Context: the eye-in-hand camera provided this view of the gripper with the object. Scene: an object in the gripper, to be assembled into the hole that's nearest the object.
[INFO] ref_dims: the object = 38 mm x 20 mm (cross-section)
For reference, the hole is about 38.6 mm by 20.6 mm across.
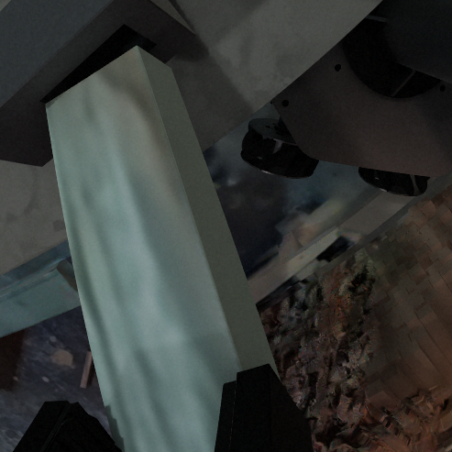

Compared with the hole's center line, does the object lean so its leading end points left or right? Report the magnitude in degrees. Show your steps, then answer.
Leading end at (107, 86)
50 mm back along its center line: (146, 235)
If it were straight, that would be at (185, 220)
The difference has a component of 40.3 px left
At about 3.73 px/mm, that's 40.3 / 3.73 = 10.8 mm
Its tail end leans asin(10.8 / 50) = 12° that way, so its leading end points right
=> Right, 12°
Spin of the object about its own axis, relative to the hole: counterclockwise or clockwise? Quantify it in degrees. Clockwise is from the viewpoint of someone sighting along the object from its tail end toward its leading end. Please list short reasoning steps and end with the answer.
Across its leading end, its midline runs from (65, 112) to (155, 56)
Matched to the hole, that would run from (65, 112) to (155, 56)
So it's rolled about 0°
=> 0°
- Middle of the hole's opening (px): (98, 73)
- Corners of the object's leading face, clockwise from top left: (44, 103), (136, 44), (171, 67), (84, 120)
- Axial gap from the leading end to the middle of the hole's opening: 6.4 mm
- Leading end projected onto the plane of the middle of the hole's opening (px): (99, 72)
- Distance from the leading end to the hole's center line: 0.4 mm
